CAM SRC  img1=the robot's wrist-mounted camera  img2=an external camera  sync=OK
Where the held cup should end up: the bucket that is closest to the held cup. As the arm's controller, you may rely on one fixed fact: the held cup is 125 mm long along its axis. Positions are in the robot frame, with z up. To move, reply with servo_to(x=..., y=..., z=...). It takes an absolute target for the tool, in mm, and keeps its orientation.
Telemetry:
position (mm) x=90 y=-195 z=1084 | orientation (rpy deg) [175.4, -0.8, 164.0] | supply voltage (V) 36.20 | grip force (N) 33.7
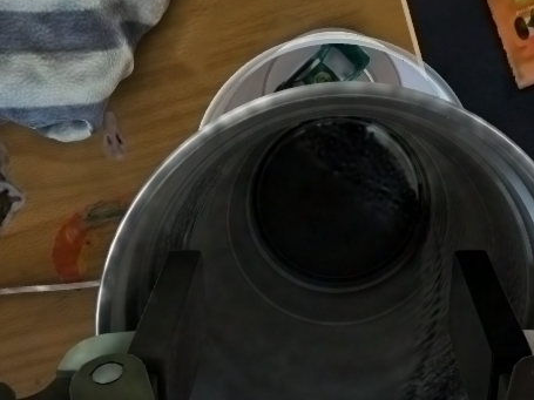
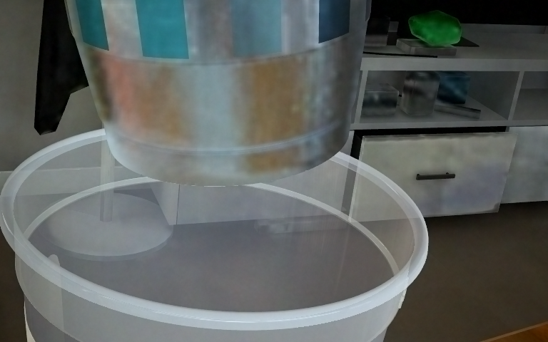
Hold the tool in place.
servo_to(x=90, y=-195, z=1084)
